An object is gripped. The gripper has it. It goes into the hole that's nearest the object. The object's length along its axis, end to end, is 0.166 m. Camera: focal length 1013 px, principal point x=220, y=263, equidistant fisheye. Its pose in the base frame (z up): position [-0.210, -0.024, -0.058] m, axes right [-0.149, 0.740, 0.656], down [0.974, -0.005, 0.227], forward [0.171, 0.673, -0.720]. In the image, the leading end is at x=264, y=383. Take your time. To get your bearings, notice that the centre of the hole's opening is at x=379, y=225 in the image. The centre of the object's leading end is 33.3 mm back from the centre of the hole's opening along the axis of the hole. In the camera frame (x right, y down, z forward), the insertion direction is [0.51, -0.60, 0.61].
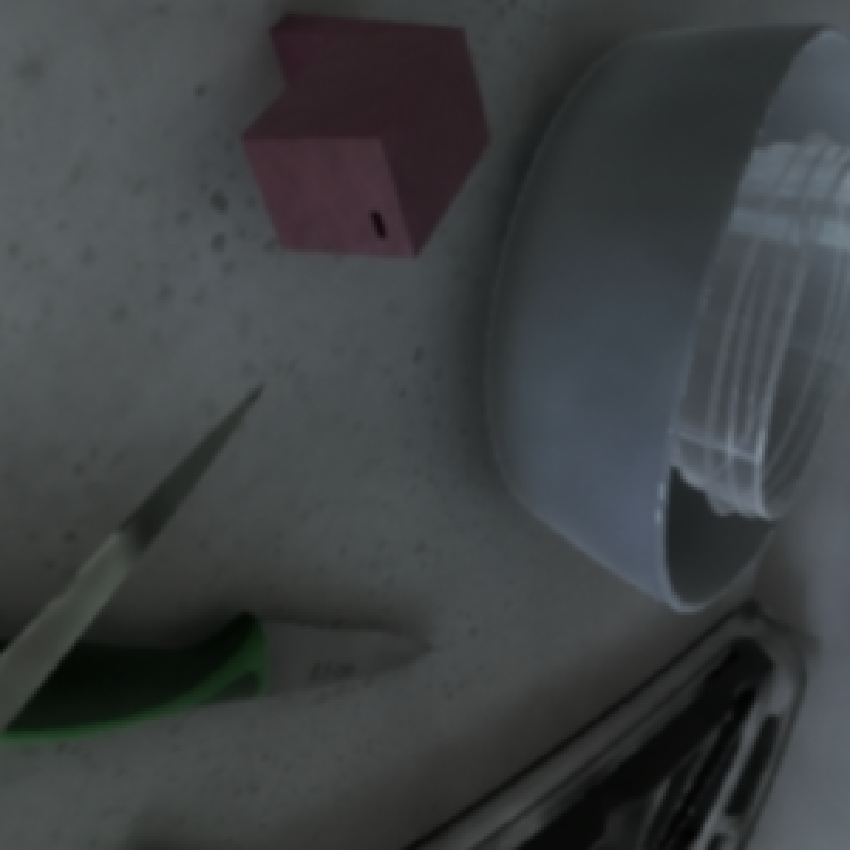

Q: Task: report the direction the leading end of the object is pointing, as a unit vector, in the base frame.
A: [-0.56, 0.81, -0.18]
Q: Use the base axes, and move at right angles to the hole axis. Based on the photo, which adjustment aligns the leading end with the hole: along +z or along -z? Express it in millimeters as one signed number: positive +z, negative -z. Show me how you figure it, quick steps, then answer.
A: Move right ≈ 0.2 mm, along [0.43, 0.52, 0.74]
Move to the far side ≈ -4.5 mm, along [0.71, 0.31, -0.63]
z: 0.2 × 0.74 + -4.5 × -0.63 = 3.0 mm
Answer: 3.0
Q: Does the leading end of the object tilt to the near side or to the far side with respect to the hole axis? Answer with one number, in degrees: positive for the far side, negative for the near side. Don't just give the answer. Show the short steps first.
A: Leading end at x=264, y=383
50 mm back along its center line: x=29, y=661
If it were straight, that would be at x=47, y=671
The difference has a component of 2.9 px to the far side
At about 1.92 px/mm, that's 2.9 / 1.92 = 1.5 mm
Its tail end leans asin(1.5 / 50) = 2° that way, so its leading end points to the near side
Answer: -2
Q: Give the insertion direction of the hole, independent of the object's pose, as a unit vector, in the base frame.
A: [-0.56, 0.79, -0.24]
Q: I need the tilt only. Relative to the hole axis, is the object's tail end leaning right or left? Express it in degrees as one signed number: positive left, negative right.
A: 3
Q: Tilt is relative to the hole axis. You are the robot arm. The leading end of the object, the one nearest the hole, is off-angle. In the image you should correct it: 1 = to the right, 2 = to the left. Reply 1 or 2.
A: 2
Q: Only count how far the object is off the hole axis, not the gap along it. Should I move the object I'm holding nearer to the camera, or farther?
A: I should move it nearer.
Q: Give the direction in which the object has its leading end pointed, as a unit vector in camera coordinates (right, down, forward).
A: [0.56, -0.59, 0.58]
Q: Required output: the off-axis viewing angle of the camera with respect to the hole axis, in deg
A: 45 degrees
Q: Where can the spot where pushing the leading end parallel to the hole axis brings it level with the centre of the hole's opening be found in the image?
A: x=366, y=240
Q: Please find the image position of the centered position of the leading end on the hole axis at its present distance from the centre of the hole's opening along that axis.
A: x=276, y=369
